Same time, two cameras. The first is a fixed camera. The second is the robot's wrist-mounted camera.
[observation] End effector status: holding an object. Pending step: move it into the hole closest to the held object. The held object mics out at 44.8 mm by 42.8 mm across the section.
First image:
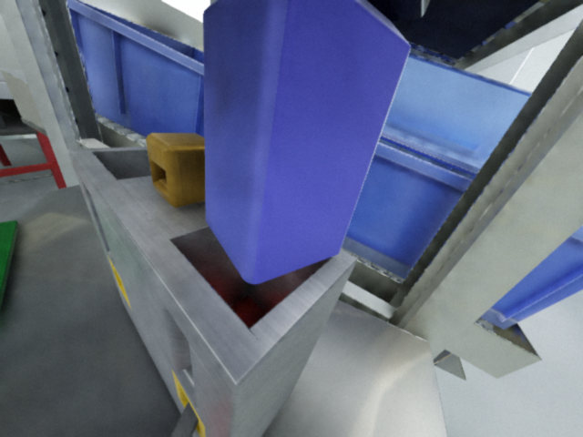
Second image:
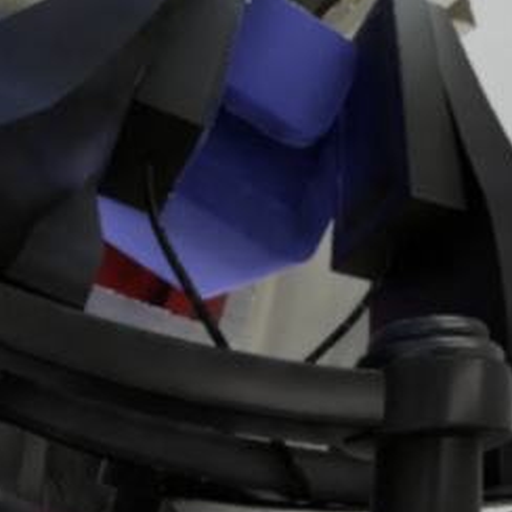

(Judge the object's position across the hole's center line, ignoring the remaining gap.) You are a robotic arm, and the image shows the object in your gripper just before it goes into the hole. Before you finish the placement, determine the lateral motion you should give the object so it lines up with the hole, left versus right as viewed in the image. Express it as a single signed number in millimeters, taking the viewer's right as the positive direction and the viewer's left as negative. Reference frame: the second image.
-2.8 mm
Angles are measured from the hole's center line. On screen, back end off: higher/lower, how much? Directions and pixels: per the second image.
Higher, 4°
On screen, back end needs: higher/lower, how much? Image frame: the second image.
Lower, 4°
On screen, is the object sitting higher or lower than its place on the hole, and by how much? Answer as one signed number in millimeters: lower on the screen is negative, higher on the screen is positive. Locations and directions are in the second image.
+7.6 mm
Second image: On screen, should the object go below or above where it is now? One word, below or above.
below
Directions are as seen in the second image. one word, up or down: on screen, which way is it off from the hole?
up
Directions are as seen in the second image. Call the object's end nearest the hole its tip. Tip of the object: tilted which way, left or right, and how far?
3° to the right
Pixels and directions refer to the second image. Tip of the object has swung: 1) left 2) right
2
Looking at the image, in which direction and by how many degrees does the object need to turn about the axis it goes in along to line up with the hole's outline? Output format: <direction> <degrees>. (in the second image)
counterclockwise 14
